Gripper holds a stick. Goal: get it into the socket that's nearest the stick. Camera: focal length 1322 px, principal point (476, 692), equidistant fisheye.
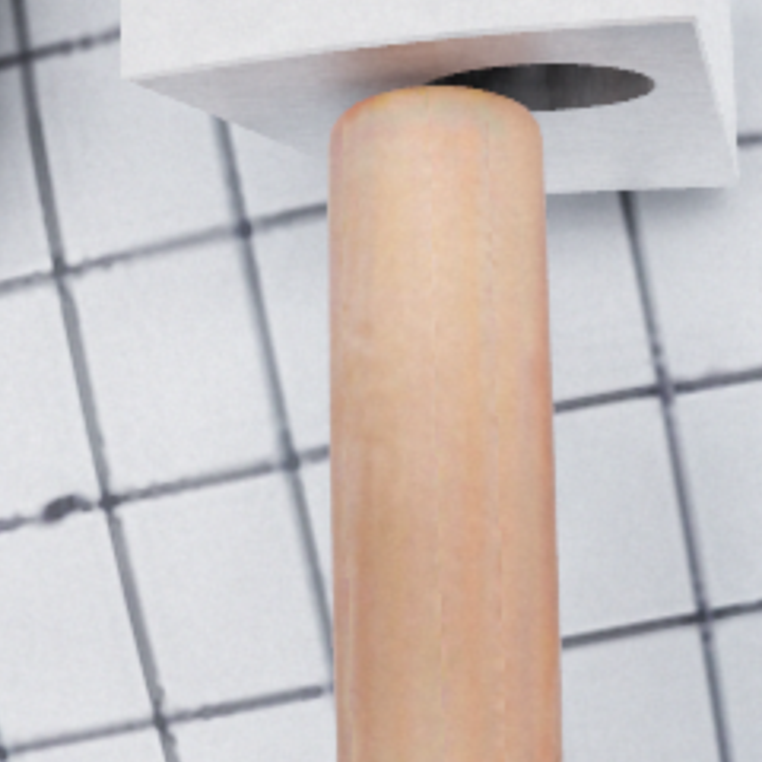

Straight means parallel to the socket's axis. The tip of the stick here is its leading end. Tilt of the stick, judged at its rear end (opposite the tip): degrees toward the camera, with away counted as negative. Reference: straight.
13°

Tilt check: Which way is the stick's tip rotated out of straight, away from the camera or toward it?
The tip is rotated 13° away from the camera.

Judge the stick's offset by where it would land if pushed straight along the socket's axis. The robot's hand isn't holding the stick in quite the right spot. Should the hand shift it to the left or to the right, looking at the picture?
It should shift it to the right.

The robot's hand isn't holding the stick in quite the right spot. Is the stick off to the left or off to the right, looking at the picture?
It's off to the left.

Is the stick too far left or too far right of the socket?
left
